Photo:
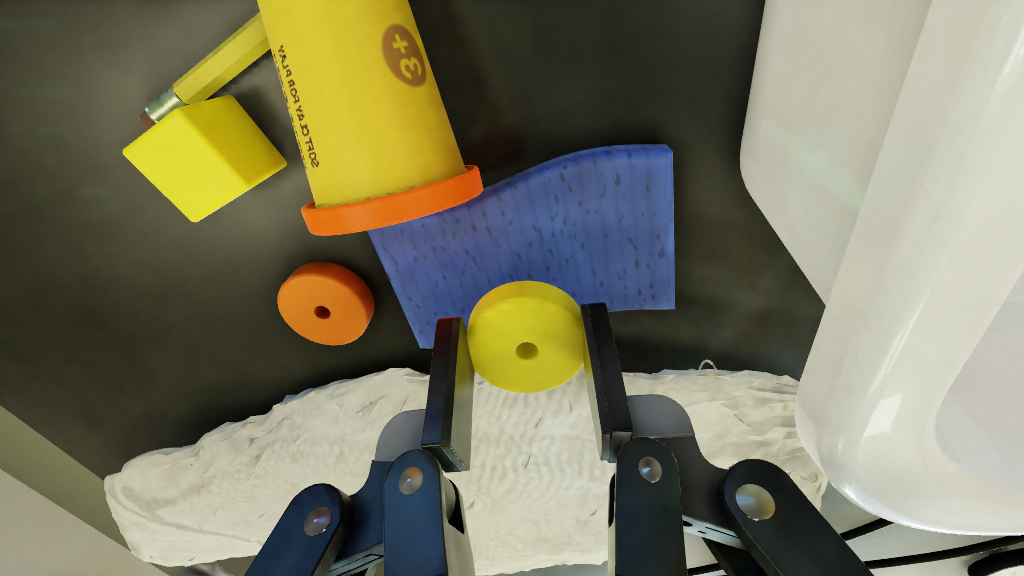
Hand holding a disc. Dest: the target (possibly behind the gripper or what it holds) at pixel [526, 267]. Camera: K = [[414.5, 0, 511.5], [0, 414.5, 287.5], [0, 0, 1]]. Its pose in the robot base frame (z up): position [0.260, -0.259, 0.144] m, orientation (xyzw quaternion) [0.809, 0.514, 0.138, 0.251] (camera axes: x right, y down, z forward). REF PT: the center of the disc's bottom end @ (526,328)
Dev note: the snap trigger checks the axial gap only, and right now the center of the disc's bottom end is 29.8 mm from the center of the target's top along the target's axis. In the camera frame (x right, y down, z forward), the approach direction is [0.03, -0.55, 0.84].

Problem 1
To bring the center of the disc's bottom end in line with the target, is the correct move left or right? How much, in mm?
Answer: 0.3 mm left
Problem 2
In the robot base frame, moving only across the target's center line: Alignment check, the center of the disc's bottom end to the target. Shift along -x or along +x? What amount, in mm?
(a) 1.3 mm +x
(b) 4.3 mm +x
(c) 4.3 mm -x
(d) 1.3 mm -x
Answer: c
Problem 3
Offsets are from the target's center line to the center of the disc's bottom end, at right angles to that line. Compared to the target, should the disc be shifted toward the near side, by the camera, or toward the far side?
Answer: Toward the near side, 4.6 mm.
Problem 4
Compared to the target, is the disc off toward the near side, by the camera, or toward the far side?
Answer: Toward the far side, 4.6 mm.
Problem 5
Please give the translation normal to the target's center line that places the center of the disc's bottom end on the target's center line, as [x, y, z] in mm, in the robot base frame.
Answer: [-4.3, 1.7, 0.0]
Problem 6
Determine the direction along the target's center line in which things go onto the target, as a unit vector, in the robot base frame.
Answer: [0.00, 0.00, -1.00]
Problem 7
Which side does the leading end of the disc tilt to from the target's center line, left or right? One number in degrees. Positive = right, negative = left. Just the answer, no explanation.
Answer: -1
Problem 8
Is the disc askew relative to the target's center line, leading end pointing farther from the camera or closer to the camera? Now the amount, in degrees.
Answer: 1° farther
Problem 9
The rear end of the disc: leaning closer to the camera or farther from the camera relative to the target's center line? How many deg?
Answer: 1° closer
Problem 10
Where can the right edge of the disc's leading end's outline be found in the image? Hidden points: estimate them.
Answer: (584,328)
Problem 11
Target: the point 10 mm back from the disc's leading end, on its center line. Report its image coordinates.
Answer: (526,349)
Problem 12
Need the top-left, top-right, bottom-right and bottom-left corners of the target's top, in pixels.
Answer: (352,220), (671,137), (683,309), (424,358)
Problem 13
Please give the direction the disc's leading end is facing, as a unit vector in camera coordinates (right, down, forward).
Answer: [0.02, -0.54, 0.84]
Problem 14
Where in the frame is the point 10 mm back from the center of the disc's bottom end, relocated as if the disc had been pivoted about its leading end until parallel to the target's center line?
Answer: (526,349)
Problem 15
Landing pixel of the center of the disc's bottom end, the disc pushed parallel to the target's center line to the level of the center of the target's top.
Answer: (527,278)
